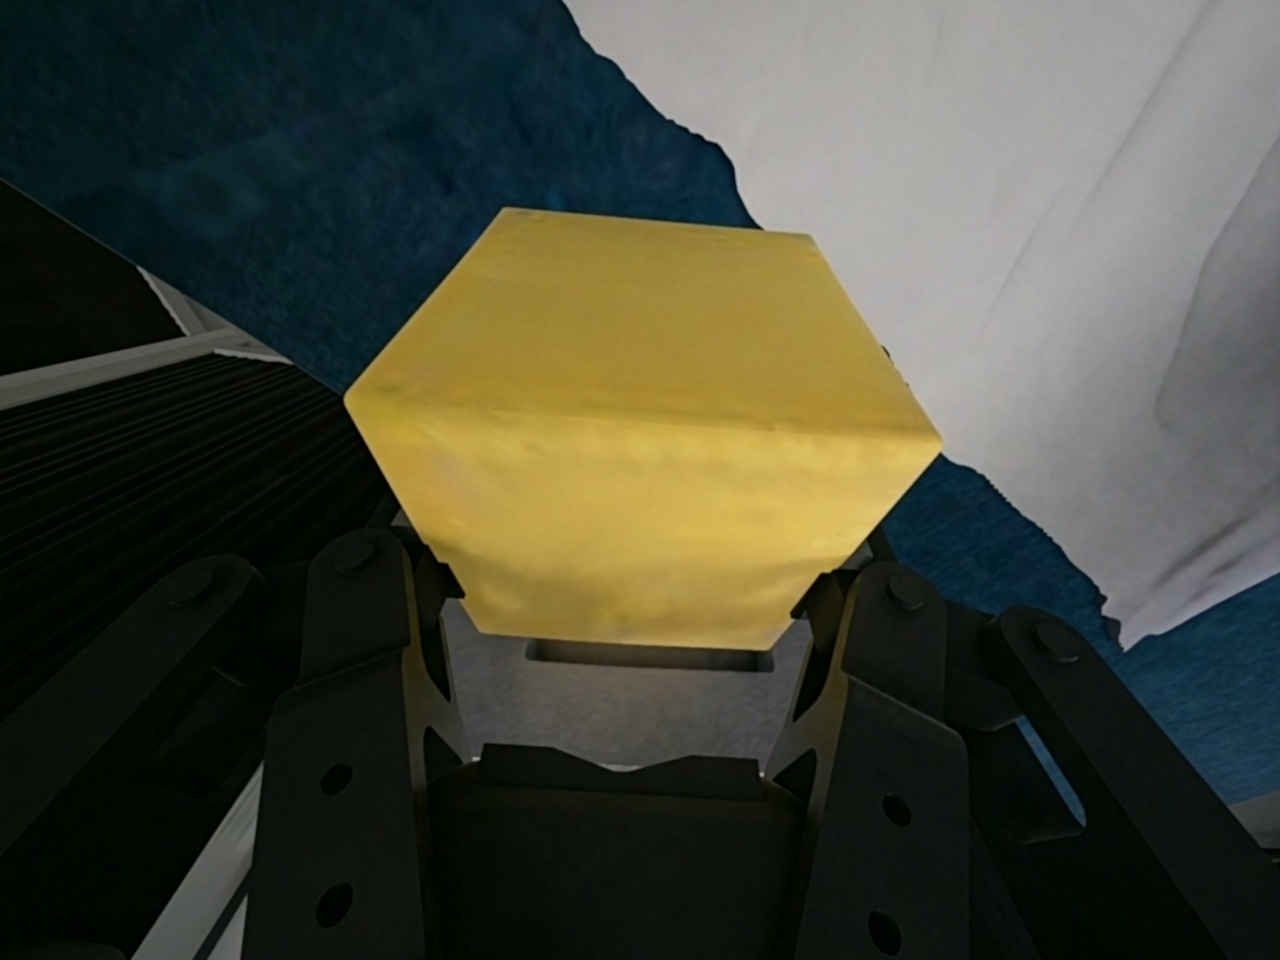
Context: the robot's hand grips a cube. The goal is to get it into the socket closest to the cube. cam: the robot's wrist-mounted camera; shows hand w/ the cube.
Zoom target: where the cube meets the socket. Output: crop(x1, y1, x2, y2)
crop(370, 230, 1030, 890)
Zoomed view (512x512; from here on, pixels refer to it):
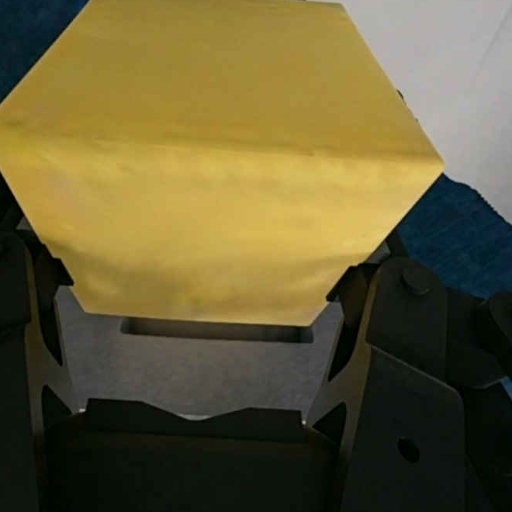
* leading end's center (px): (203, 229)
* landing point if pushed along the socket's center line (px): (201, 256)
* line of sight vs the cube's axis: 35 degrees
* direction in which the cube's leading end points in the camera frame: [-0.07, 0.66, 0.75]
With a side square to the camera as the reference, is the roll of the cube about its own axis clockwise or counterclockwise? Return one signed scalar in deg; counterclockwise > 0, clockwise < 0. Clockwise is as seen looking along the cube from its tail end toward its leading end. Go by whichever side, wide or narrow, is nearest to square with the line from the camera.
1
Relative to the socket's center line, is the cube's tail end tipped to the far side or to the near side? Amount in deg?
far side, 8 degrees
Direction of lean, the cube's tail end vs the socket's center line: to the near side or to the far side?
far side
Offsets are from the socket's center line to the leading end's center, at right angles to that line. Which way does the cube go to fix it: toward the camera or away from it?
Away from the camera, 4.5 mm.
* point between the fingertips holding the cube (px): (208, 169)
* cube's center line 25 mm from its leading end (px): (207, 184)
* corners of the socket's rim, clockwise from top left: (148, 176), (295, 186), (314, 345), (119, 334)
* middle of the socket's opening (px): (220, 249)
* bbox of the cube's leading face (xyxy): [83, 159, 309, 330]
